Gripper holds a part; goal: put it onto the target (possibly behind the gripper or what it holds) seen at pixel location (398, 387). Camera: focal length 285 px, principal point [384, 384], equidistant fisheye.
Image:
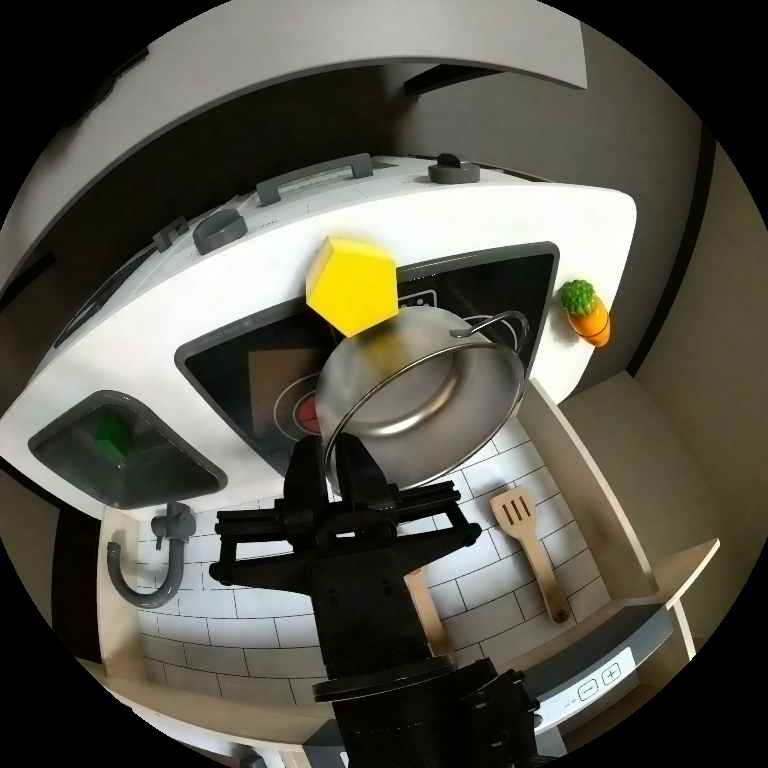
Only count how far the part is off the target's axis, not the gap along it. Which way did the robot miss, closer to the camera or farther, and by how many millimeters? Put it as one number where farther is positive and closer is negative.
-33.8 mm
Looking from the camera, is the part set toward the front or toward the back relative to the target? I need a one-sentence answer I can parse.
It is set toward the front.
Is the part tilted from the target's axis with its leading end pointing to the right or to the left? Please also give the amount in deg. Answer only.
7° left
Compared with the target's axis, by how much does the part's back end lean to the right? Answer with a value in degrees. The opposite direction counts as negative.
+7
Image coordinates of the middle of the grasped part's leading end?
[395, 376]
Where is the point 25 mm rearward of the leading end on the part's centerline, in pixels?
[413, 403]
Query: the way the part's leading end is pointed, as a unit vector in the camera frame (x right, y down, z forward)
[-0.38, -0.65, 0.66]
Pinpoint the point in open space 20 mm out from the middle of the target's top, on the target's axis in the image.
[406, 406]
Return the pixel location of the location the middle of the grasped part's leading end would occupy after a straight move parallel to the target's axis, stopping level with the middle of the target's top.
[387, 357]
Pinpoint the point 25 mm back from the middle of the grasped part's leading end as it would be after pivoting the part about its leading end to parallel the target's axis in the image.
[408, 405]
